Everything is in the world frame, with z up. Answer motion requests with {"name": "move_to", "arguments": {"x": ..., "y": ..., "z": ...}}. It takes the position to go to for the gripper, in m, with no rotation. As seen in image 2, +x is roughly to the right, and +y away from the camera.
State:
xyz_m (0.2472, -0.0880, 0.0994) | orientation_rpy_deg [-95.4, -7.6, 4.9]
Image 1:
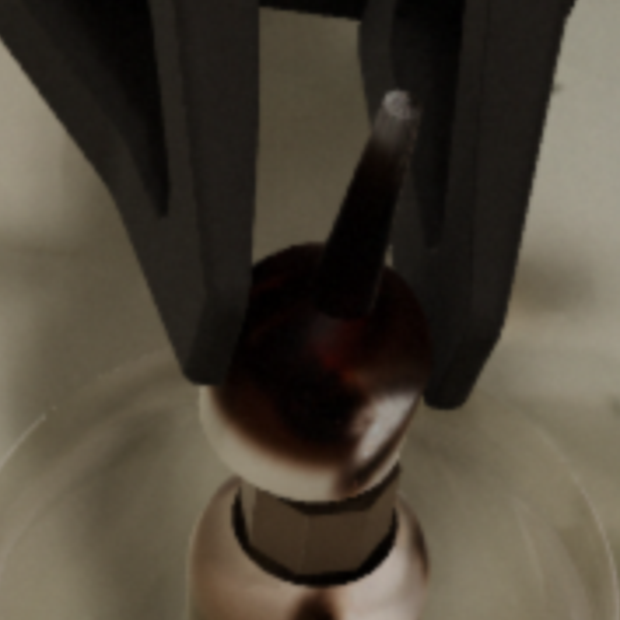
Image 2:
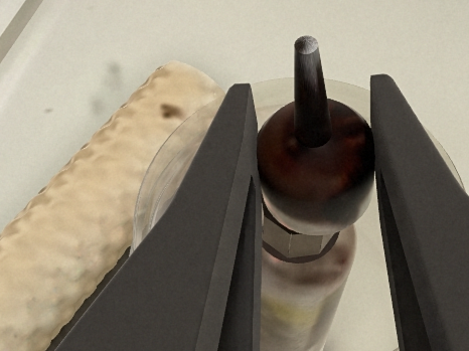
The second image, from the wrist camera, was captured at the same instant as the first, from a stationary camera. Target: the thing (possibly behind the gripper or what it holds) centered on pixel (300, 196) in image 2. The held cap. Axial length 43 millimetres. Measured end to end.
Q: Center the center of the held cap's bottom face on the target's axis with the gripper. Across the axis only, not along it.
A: {"name": "move_to", "arguments": {"x": 0.2444, "y": -0.0880, "z": 0.0994}}

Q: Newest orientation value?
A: [-95.4, -7.6, 4.9]
